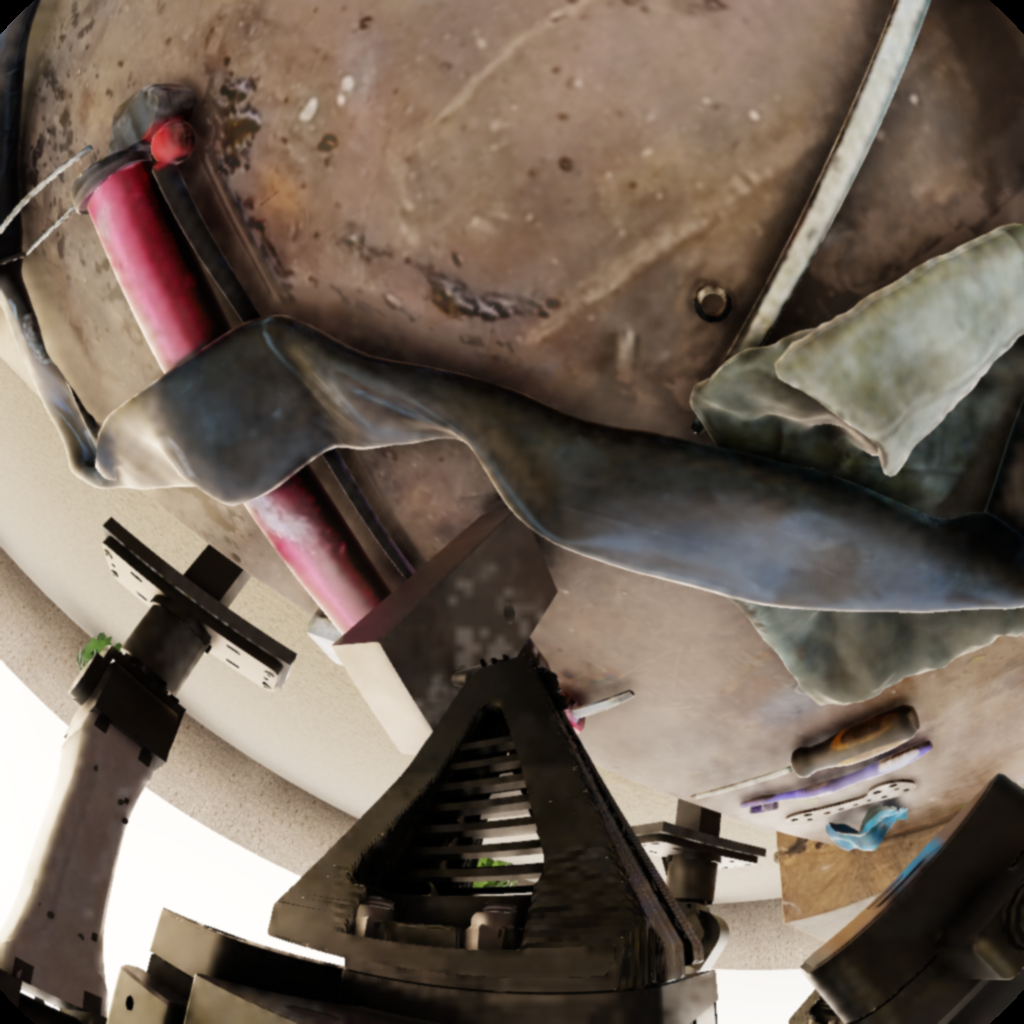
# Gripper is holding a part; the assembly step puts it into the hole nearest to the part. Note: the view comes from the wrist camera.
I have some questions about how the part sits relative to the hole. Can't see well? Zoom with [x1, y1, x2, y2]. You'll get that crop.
[410, 640, 510, 740]
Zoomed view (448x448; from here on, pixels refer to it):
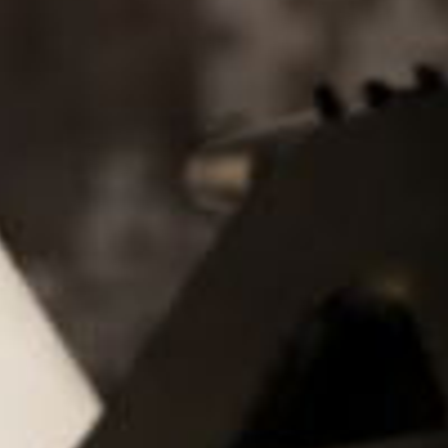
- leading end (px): [202, 172]
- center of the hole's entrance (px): [228, 171]
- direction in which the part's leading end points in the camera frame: [-0.83, 0.26, 0.49]
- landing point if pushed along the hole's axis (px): [191, 173]
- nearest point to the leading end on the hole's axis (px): [238, 171]

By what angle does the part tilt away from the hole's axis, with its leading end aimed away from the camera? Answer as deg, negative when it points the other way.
0

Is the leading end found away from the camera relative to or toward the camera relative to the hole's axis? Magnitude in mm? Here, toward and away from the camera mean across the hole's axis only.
toward, 3.5 mm

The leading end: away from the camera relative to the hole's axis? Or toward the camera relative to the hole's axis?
toward
